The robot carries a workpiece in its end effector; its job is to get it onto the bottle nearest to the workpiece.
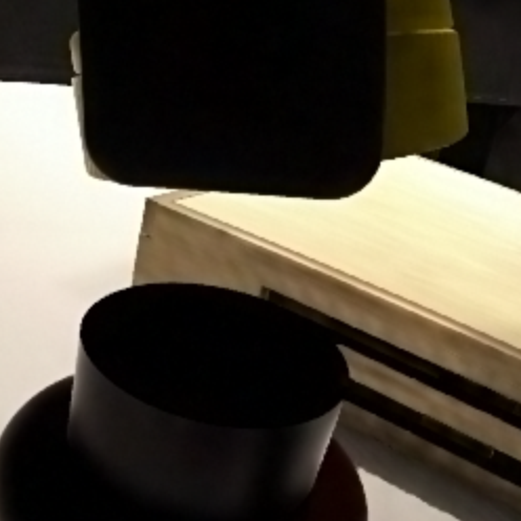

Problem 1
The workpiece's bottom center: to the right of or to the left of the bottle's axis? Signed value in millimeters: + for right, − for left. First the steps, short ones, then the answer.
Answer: Bottom at [276, 144], bottle at [217, 344]
Gap along the axis ≈ 24.1 mm
Pushed straight on, it lands at [231, 343]
Its miss has a component of 13.4 px right
Scale that way ≈ 8.54 px/mm
Offset = 13.4 / 8.54 = 1.6 mm
Answer: +1.6
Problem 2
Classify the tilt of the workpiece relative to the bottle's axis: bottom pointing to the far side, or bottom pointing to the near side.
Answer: Near side
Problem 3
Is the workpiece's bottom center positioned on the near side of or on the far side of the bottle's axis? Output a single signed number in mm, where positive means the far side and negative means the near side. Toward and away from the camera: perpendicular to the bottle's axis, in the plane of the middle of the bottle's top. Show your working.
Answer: Bottom at [276, 144], bottle at [217, 344]
Gap along the axis ≈ 24.1 mm
Pushed straight on, it lands at [231, 343]
Its miss has a component of 4.0 px to the far side
Scale that way ≈ 4.12 px/mm
Offset = 4.0 / 4.12 = 1.0 mm
Answer: +1.0
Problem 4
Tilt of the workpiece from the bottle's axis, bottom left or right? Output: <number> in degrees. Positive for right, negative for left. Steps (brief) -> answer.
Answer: Bottom at [276, 144]
10 mm back along its center line: [263, 49]
If it were straight, that would be at [294, 51]
The difference has a component of 31.0 px left
At about 9.77 px/mm, that's 31.0 / 9.77 = 3.2 mm
Its upper end leans asin(3.2 / 10) = 19° that way, so its bottom points right
Answer: +19
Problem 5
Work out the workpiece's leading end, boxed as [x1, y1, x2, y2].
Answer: [86, 119, 468, 184]
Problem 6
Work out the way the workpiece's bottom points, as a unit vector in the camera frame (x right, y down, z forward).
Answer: [0.15, 0.95, 0.27]
